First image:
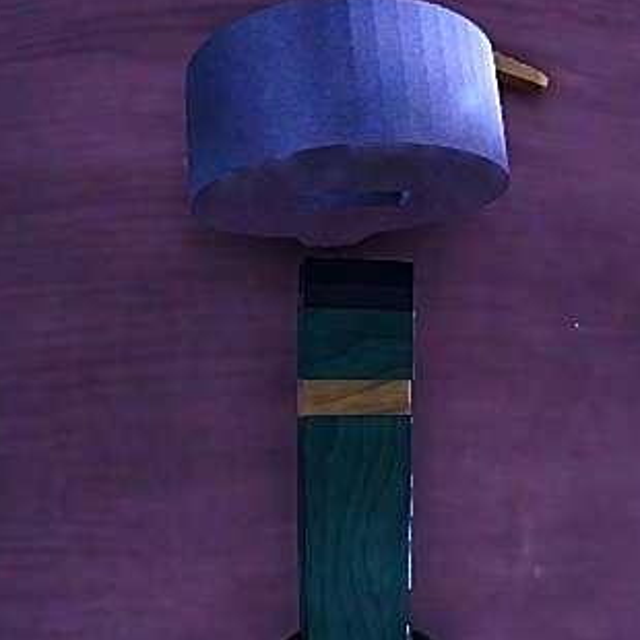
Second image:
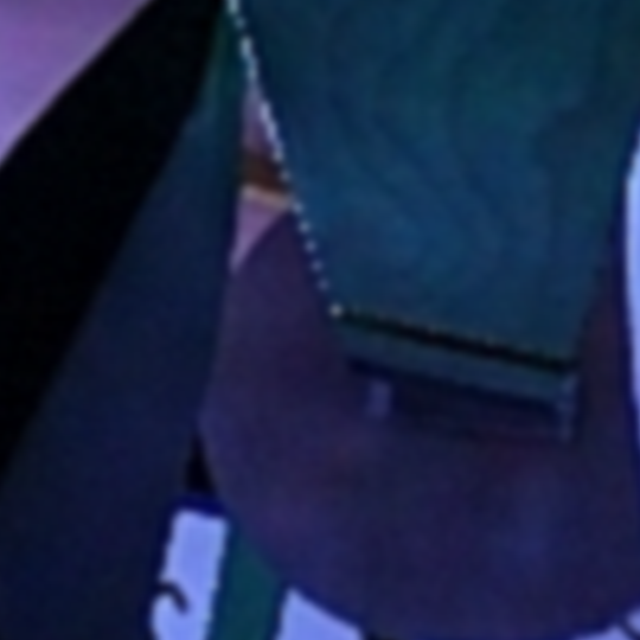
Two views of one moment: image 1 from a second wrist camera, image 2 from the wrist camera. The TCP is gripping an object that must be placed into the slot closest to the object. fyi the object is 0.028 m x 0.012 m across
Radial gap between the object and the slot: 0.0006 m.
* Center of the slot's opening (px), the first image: (350, 200)
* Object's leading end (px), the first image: (355, 262)
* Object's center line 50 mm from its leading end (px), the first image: (353, 455)
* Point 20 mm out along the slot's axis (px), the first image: (357, 274)
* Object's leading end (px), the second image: (463, 358)
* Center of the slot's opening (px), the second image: (473, 386)
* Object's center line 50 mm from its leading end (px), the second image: (461, 259)
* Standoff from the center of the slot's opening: 16.6 mm
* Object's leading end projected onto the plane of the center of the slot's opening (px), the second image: (474, 381)
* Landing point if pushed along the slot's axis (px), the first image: (349, 201)
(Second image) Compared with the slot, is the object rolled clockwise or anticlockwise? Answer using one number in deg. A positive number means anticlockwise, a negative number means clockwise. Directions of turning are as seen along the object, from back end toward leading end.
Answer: -5
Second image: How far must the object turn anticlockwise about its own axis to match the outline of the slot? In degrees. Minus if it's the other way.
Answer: +5
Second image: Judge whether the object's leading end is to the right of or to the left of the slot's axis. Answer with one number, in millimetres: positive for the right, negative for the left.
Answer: +0.2
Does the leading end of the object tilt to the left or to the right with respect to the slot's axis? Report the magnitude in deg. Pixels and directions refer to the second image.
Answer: Left, 6°
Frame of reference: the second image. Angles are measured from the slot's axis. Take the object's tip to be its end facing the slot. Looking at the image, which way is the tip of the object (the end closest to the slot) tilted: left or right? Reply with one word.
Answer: left
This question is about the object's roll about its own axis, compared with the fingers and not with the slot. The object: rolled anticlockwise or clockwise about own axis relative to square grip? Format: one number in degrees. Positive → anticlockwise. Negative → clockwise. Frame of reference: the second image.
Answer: -10
